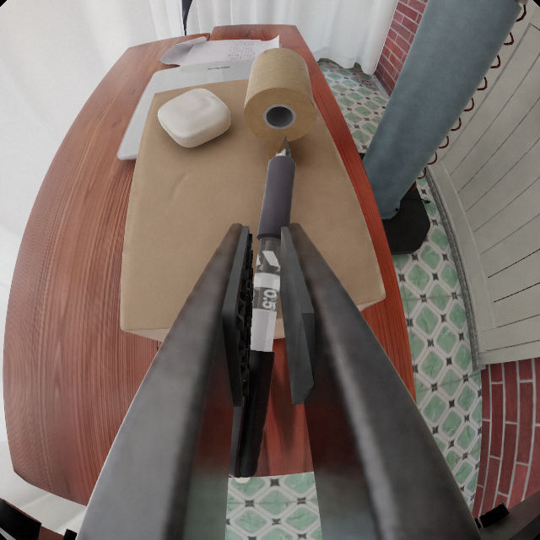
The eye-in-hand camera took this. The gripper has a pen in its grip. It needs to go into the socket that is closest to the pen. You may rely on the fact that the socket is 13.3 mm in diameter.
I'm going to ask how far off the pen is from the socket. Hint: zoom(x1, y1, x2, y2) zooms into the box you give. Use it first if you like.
zoom(220, 90, 360, 230)
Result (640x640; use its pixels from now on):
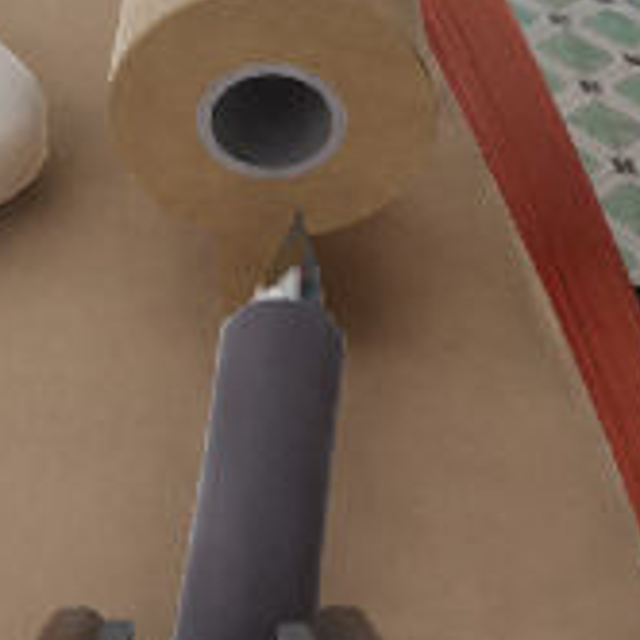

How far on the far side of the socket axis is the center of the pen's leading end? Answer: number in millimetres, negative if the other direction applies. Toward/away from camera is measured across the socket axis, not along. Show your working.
Leading end at [300, 213], socket at [271, 122]
Gap along the axis ≈ 13.9 mm
Pushed straight in, it lands at [298, 136]
Its miss has a component of 13.3 px away from the camera
Scale that way ≈ 7.03 px/mm
Offset = 13.3 / 7.03 = 1.9 mm
Final answer: 1.9

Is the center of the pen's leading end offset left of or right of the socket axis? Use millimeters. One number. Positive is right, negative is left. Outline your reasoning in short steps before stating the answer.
Leading end at [300, 213], socket at [271, 122]
Gap along the axis ≈ 13.9 mm
Pushed straight in, it lands at [298, 136]
Its miss has a component of 26.7 px right
Scale that way ≈ 9.21 px/mm
Offset = 26.7 / 9.21 = 2.9 mm
Final answer: 2.9

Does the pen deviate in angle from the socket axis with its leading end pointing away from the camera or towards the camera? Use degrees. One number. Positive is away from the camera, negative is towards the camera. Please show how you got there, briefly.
If it were straight, the pen would be seen about 40° from end-on
It's seen about 47° from end-on
Its back end leans 47 - 40 = 7° away from the camera, so its leading end points towards the camera
Final answer: -7

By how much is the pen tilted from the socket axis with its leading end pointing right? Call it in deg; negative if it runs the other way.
6
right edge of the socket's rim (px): [333, 122]
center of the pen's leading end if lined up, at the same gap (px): [271, 199]
